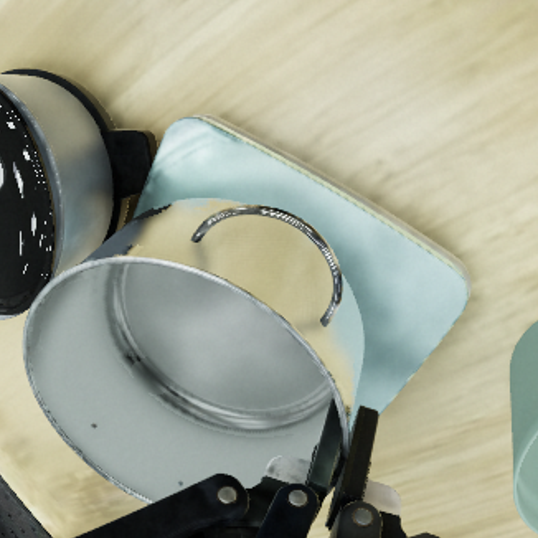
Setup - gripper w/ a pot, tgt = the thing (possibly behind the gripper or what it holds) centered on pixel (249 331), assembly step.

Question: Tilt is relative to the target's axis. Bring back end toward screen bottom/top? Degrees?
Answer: Toward screen top, 10°
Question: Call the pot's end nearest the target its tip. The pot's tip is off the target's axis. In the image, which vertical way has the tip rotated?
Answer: Up
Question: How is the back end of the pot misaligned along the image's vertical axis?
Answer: Tilted down
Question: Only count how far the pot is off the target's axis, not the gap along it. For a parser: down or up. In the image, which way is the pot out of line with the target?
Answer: up
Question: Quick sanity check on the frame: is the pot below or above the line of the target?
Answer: Above
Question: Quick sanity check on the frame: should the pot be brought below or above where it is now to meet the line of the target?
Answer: Below
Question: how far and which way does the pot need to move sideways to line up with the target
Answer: 3.7 mm right
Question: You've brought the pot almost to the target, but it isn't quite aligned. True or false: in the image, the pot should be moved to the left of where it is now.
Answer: False
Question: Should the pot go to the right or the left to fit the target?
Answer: It should go to the right.
